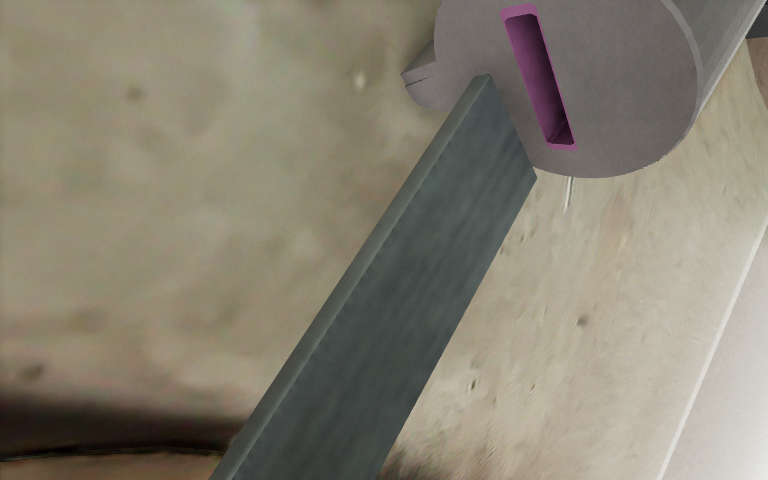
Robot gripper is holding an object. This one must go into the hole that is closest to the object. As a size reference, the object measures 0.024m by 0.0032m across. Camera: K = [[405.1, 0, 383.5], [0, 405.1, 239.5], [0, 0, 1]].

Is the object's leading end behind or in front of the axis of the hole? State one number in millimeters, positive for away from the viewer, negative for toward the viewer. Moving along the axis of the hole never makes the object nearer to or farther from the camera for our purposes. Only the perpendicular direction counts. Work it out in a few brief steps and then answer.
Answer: Leading end at [509, 130], hole at [542, 87]
Gap along the axis ≈ 9.5 mm
Pushed straight in, it lands at [537, 92]
Its miss has a component of 6.6 px away from the viewer
Scale that way ≈ 4.3 px/mm
Offset = 6.6 / 4.3 = 1.5 mm
So: +1.5
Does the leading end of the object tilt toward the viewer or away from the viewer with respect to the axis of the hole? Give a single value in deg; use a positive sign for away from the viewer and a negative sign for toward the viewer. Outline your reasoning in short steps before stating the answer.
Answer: If it were straight, the object would be seen about 54° from end-on
It's seen about 52° from end-on
Its back end leans 54 - 52 = 2° toward the viewer, so its leading end points away from the viewer
So: +2
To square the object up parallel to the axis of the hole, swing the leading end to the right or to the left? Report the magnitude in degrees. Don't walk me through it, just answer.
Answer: 5° right
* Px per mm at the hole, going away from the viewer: 4.4
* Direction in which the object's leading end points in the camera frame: [0.52, -0.81, 0.28]
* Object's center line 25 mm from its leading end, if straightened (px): [425, 243]
